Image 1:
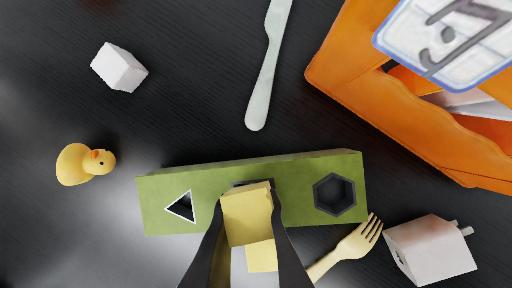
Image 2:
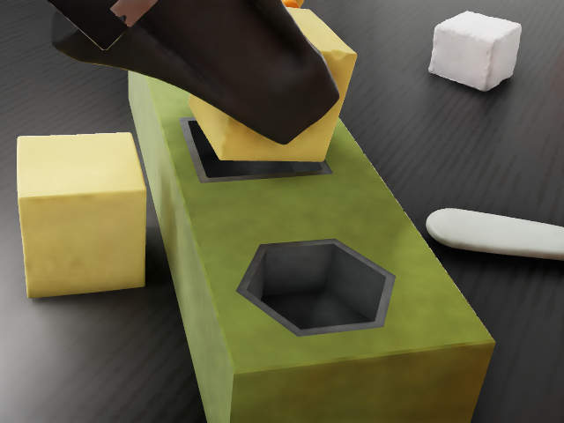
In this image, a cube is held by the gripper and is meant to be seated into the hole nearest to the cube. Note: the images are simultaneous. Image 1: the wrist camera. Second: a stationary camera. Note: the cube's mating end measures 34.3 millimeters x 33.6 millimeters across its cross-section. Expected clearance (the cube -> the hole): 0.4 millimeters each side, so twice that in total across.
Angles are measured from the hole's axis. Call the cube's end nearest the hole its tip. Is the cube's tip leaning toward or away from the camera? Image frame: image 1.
It's leaning away from the camera.
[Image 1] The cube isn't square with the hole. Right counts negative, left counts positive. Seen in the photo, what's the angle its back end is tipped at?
2°
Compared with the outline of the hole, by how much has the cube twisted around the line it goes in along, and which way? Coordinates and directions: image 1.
Anticlockwise, 6°.
